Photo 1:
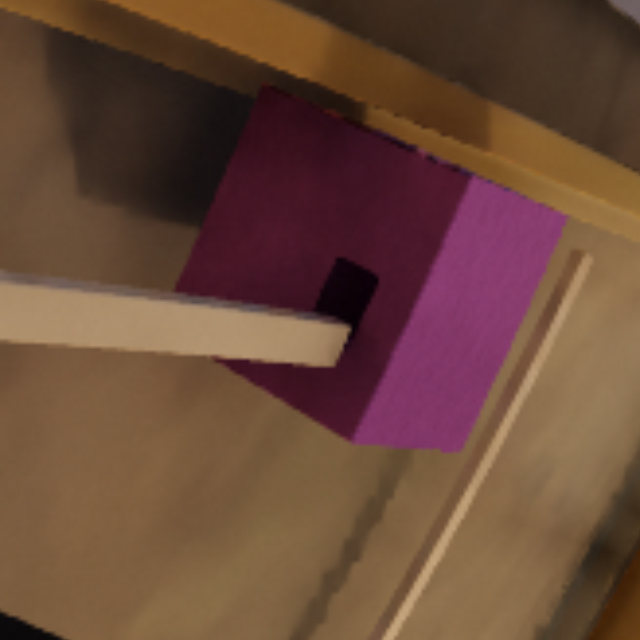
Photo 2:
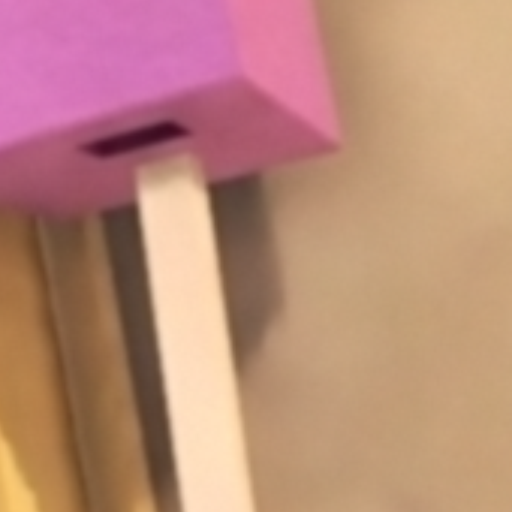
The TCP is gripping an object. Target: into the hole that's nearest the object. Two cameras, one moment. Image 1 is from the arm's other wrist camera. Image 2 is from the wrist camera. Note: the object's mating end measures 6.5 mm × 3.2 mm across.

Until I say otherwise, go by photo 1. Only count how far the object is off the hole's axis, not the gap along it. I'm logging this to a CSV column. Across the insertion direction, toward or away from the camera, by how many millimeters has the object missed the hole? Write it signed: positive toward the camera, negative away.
2.3

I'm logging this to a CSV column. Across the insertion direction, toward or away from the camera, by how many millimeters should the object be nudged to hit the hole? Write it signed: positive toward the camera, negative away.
-2.3

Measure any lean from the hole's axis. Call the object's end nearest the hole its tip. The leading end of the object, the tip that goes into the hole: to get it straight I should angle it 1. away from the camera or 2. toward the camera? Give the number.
2

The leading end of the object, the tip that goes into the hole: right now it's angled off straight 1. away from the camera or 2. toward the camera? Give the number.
1

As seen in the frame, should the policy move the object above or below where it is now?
Above

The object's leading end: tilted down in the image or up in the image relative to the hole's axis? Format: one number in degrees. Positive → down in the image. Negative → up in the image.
-3
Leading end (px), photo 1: (333, 341)
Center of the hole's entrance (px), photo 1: (342, 303)
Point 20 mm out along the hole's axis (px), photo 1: (263, 285)
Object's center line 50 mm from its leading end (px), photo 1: (123, 332)
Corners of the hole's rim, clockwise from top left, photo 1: (337, 254), (381, 277), (346, 353), (304, 329)
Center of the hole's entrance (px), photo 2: (134, 140)
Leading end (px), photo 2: (167, 163)
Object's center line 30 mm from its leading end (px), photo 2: (222, 462)
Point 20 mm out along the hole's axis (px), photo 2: (168, 330)
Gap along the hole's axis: 4.2 mm
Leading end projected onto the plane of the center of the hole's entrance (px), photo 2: (160, 122)
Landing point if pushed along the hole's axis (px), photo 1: (348, 344)
